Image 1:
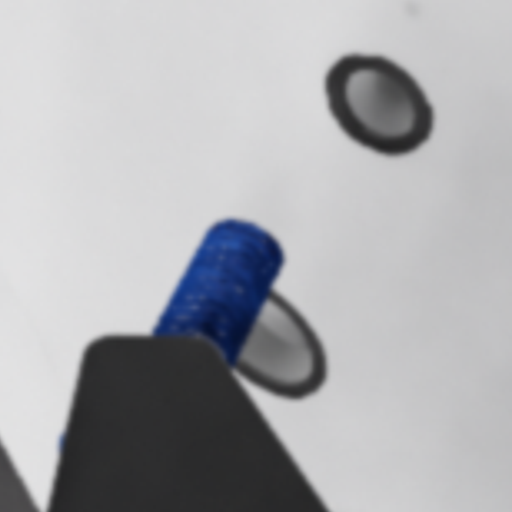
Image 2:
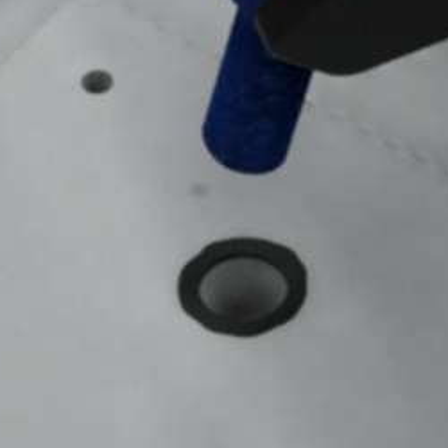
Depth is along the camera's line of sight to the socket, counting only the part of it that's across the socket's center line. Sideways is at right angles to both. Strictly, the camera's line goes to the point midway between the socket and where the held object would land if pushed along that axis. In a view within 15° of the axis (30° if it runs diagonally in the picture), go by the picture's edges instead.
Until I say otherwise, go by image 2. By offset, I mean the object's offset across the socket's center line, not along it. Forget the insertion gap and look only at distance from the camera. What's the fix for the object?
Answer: Move it away from the camera.
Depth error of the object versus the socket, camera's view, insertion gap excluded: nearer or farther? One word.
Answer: nearer
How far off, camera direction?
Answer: 2.6 mm too close to the camera.
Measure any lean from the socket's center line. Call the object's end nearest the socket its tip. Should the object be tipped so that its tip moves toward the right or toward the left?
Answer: Its tip should move toward the right.
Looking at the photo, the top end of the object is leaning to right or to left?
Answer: right
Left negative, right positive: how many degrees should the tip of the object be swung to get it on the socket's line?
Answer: 12°
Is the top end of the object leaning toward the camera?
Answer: No
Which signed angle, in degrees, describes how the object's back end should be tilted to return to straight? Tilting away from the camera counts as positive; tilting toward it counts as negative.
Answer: -2°
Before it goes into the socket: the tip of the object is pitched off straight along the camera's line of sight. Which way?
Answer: Toward the lens
